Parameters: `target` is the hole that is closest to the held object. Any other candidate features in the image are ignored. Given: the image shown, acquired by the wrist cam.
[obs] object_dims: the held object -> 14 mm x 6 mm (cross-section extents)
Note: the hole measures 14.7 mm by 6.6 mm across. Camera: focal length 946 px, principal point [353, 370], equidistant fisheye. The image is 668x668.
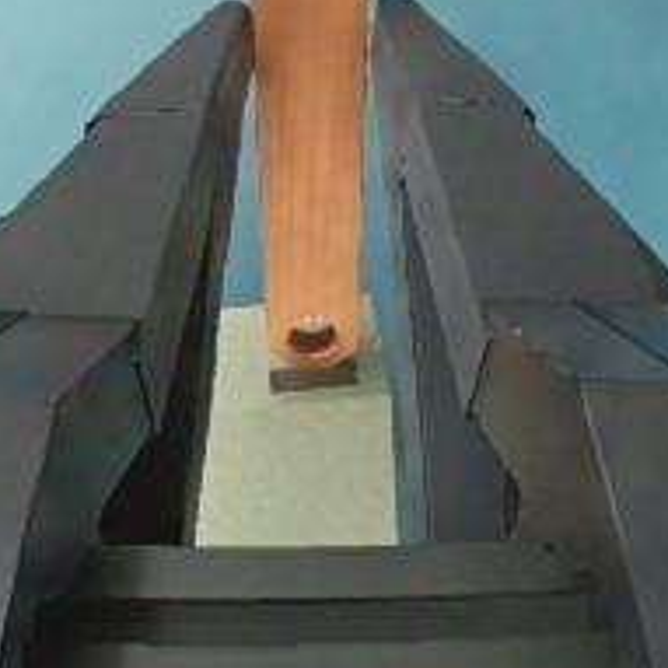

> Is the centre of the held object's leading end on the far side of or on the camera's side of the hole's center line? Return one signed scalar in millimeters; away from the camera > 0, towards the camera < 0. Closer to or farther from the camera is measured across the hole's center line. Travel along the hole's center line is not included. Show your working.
Leading end at [312, 355], hole at [314, 377]
Gap along the axis ≈ 2.4 mm
Pushed straight in, it lands at [313, 367]
Its miss has a component of 9.6 px away from the camera
Scale that way ≈ 3.65 px/mm
Offset = 9.6 / 3.65 = 2.6 mm
Answer: 2.6

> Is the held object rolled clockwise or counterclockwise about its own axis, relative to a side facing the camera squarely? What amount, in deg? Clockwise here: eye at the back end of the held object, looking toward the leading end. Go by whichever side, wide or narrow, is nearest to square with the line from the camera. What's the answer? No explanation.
counterclockwise, 1°

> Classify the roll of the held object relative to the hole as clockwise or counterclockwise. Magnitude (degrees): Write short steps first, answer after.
Across its leading end, its midline runs from [285, 356] to [339, 355]
Matched to the hole, that would run from [285, 357] to [339, 354]
So it's rolled about 2° clockwise
Answer: clockwise, 2°

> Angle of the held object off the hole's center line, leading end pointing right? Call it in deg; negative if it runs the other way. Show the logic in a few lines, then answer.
Leading end at [312, 355]
50 mm back along its center line: [309, 90]
If it were straight, that would be at [282, 63]
The difference has a component of 23.8 px right
At about 7.51 px/mm, that's 23.8 / 7.51 = 3.2 mm
Its back end leans asin(3.2 / 50) = 4° that way, so its leading end points left
Answer: -4

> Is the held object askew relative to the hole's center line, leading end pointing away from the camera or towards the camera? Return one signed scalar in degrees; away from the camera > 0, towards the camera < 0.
11

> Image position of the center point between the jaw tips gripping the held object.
[308, 66]

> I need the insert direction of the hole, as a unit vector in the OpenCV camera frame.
[0.06, 0.80, 0.60]

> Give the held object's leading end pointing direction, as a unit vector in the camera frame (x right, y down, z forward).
[-0.02, 0.67, 0.74]
